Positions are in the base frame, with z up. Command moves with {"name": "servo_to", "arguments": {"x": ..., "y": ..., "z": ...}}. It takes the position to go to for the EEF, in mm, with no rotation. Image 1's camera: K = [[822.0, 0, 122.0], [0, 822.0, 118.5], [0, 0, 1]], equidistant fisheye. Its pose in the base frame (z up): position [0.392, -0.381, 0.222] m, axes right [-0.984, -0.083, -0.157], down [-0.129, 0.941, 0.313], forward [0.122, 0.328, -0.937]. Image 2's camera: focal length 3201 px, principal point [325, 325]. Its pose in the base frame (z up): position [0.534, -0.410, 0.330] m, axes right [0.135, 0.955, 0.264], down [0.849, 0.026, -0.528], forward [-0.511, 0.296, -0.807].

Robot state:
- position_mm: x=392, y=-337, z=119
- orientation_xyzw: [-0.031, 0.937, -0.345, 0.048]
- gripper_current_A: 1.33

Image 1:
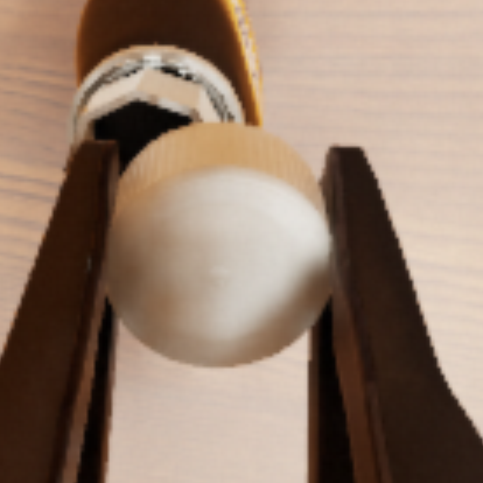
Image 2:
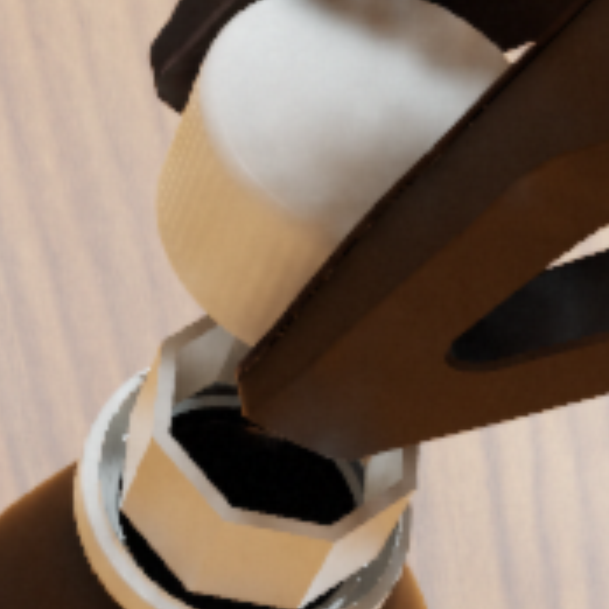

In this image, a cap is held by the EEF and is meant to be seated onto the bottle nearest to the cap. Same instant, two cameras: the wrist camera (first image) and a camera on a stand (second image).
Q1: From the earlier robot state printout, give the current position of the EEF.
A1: x=392, y=-337, z=119
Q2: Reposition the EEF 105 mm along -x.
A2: {"name": "servo_to", "arguments": {"x": 287, "y": -337, "z": 119}}
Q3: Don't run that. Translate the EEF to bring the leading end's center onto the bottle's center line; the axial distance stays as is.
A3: {"name": "servo_to", "arguments": {"x": 404, "y": -340, "z": 119}}
